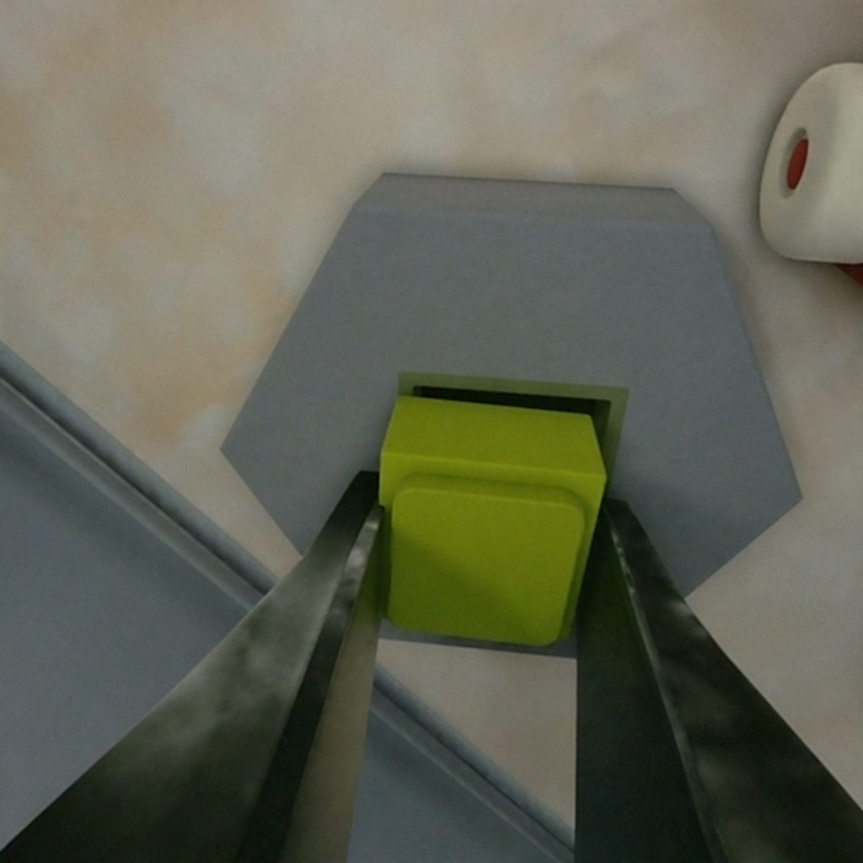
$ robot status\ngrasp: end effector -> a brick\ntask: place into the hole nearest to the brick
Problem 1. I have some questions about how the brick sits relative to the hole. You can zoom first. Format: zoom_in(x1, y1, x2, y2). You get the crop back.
zoom_in(350, 280, 720, 650)
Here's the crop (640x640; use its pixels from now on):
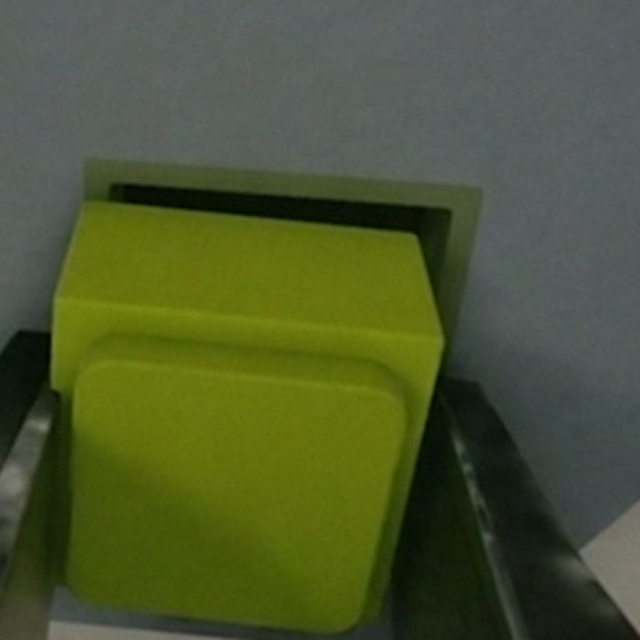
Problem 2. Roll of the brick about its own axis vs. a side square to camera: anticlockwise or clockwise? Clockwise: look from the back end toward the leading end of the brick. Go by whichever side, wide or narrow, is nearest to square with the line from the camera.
Clockwise
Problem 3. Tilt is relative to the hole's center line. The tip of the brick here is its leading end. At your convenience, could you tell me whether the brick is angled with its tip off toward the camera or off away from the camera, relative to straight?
Away
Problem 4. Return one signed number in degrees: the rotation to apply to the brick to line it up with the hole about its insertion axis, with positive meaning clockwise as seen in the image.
-2
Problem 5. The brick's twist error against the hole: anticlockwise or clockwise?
The twist error is clockwise.
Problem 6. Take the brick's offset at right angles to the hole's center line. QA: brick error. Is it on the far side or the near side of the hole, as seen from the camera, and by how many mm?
Far side, 1.6 mm
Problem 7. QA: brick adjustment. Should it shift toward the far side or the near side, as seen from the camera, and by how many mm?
Near side, 1.6 mm
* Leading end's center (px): (231, 354)
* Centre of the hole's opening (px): (264, 338)
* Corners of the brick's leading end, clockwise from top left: (83, 197), (417, 231), (363, 494), (70, 461)
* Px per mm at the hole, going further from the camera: 8.2
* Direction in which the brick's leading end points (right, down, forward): [0.09, -0.47, 0.88]
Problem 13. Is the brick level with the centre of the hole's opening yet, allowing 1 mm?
Yes
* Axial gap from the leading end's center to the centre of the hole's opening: 1.0 mm
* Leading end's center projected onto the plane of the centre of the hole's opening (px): (232, 349)
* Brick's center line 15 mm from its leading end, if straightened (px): (226, 449)
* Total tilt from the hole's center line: 2 deg
